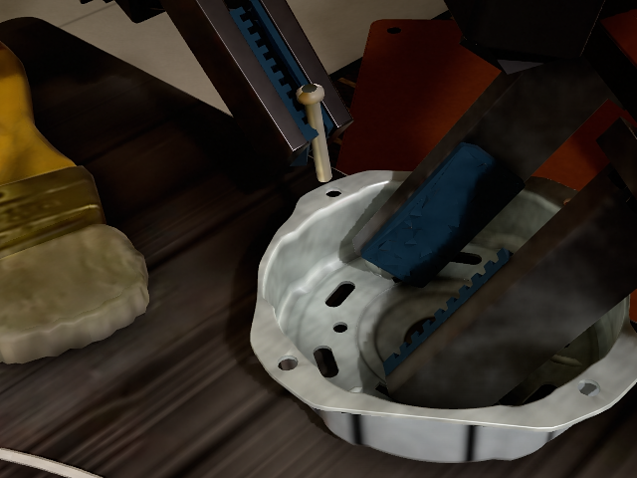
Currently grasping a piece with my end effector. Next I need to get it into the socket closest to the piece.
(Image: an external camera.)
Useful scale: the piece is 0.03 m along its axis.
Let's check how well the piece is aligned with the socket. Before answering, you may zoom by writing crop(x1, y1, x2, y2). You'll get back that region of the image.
crop(260, 90, 400, 230)
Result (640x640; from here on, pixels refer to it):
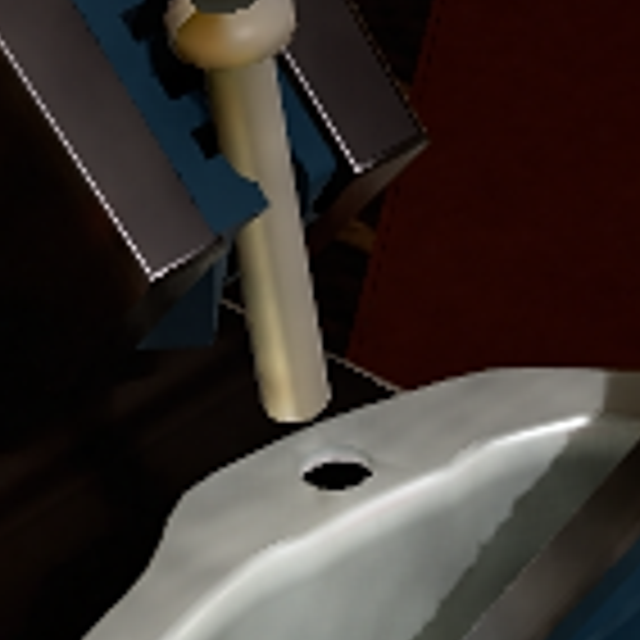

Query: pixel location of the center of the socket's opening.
(336, 467)

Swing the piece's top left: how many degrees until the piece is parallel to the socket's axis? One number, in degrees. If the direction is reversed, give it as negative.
-4

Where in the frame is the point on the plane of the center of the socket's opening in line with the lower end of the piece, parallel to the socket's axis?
(300, 445)

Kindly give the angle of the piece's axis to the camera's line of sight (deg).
52 deg

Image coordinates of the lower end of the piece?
(297, 407)

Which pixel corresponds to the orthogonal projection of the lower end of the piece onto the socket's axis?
(333, 429)

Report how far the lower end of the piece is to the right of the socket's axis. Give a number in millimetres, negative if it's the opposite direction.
-2

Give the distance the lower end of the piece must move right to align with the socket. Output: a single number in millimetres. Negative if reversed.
+2

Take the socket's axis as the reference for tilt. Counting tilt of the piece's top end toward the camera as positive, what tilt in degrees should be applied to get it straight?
-3°

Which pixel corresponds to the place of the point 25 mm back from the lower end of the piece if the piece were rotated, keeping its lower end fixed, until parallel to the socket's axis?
(271, 54)

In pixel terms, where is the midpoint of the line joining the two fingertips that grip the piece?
(228, 258)

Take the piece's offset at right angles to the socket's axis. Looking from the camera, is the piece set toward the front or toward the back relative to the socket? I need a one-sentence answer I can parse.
It is set toward the back.

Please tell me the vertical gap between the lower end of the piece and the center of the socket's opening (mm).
3 mm

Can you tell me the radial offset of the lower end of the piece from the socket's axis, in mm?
3 mm
